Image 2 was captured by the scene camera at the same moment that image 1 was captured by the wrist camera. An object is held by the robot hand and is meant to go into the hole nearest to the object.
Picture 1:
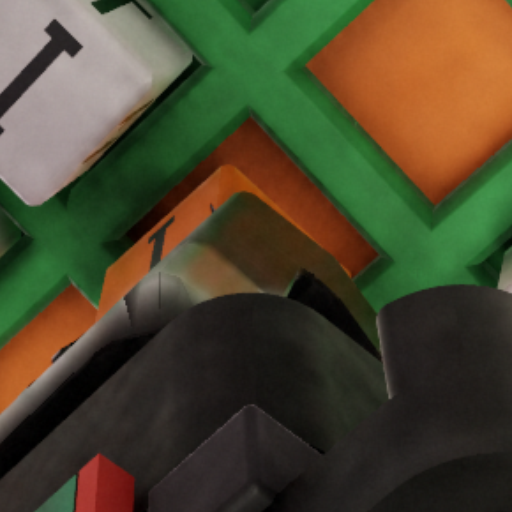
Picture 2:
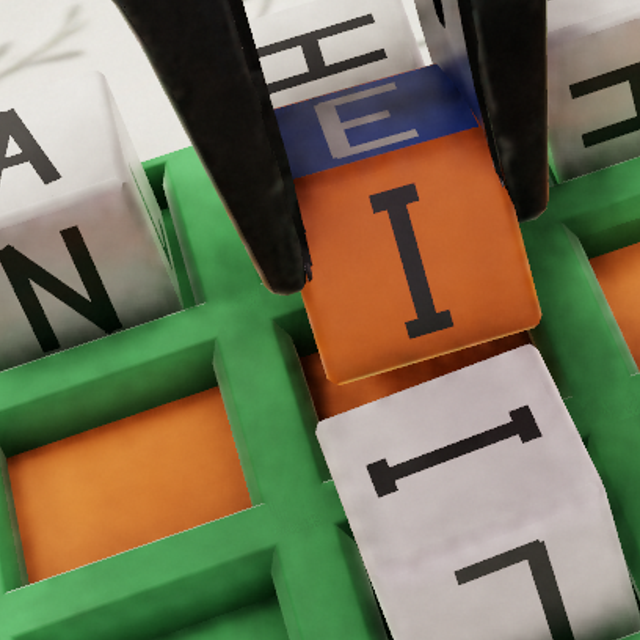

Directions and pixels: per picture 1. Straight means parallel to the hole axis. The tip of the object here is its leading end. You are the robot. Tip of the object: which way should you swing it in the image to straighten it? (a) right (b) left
a

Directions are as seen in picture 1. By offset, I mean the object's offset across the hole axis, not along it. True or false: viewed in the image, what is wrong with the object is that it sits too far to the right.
False

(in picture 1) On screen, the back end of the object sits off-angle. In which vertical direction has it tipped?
Down

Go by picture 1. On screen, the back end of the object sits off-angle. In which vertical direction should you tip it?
Up

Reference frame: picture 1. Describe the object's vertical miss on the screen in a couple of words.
Too far down

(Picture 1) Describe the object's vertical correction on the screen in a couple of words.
Move it up

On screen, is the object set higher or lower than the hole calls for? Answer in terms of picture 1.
lower
